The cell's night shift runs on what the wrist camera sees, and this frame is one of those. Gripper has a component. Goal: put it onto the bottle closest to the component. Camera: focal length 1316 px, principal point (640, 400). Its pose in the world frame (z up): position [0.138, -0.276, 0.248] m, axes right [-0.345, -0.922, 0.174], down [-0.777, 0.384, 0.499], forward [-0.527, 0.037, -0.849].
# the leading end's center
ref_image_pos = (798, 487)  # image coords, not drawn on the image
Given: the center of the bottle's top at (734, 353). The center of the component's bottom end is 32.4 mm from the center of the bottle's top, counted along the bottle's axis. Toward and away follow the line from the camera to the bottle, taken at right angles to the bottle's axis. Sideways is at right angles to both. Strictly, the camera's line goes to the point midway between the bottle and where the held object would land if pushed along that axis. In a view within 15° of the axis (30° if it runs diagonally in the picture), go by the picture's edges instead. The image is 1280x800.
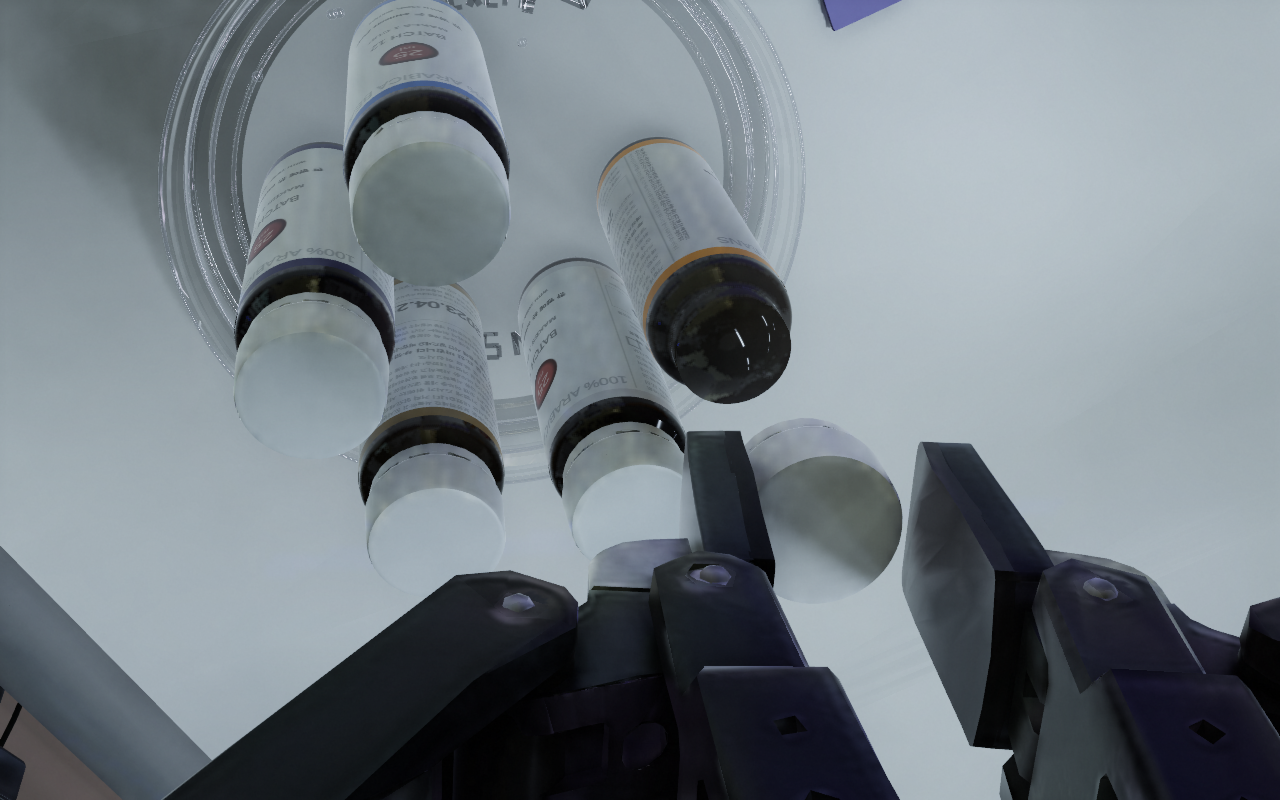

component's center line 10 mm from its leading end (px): (816, 520)
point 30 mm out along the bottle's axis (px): (786, 456)
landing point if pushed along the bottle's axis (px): (741, 373)
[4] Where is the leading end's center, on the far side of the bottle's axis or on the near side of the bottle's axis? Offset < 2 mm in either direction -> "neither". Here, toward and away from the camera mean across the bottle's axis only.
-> far side
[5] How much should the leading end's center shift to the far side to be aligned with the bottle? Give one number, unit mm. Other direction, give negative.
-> -3.9
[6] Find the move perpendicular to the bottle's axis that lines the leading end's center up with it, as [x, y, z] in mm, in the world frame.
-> [3.9, -0.1, 0.0]
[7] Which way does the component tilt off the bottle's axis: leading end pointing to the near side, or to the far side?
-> far side
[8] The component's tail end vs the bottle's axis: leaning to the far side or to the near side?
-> near side
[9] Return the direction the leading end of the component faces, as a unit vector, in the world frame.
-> [-0.18, 0.00, -0.98]
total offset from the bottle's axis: 3.9 mm
